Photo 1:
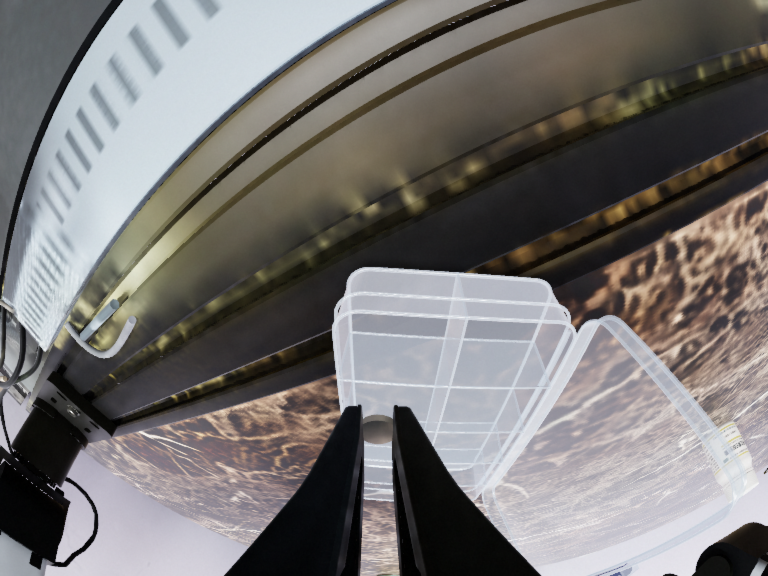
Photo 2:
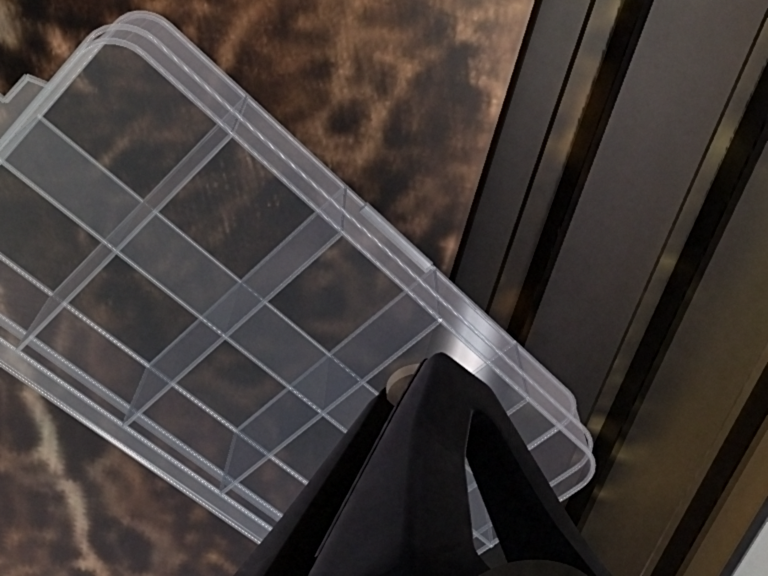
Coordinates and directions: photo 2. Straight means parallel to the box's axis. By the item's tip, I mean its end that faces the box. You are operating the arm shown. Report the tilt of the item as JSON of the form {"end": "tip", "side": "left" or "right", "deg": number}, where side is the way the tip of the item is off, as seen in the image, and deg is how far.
{"end": "tip", "side": "left", "deg": 3}
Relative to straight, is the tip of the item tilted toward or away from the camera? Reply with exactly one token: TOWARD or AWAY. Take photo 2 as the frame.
TOWARD
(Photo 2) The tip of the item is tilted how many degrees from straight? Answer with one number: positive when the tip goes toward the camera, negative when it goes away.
+8°
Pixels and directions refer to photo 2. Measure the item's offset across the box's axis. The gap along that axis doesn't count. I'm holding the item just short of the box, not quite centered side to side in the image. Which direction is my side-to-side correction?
Leftward.
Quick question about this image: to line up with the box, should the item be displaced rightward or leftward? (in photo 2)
It should be displaced leftward.
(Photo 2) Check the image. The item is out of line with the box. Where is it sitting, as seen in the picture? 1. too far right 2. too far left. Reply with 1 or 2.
1
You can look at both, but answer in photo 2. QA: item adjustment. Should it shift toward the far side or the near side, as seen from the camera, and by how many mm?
Near side, 10.2 mm
